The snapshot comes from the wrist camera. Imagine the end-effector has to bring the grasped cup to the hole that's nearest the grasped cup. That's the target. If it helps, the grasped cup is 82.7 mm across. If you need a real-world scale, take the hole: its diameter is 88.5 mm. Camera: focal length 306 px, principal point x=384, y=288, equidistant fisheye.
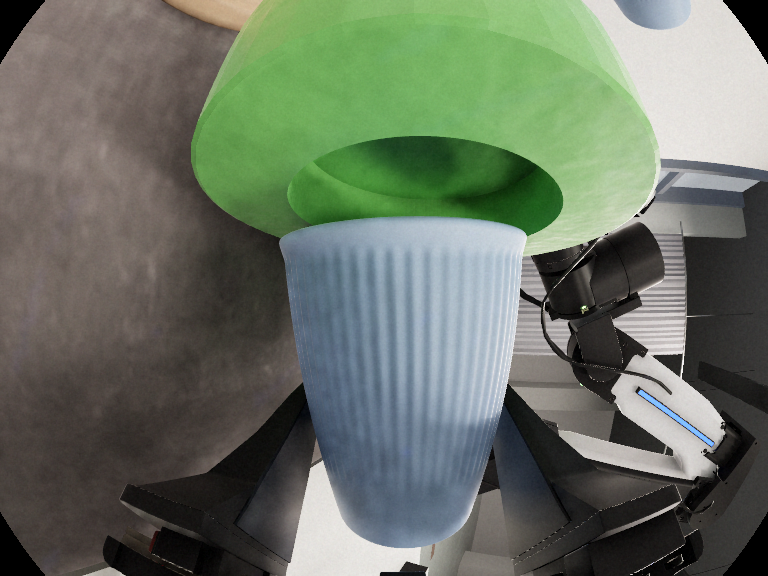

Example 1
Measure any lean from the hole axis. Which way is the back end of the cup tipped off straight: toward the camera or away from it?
The back end is tipped away from the camera.
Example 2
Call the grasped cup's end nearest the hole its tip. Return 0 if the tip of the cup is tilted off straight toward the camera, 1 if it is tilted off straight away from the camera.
0
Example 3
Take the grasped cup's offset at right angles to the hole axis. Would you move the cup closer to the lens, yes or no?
Yes
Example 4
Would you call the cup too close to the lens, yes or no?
No
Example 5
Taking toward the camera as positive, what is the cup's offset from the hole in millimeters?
-6 mm
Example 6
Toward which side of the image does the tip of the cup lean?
Left
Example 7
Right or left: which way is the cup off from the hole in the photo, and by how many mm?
Left, 7 mm
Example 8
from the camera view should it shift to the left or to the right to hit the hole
to the right
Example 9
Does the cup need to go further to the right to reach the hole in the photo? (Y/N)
Y
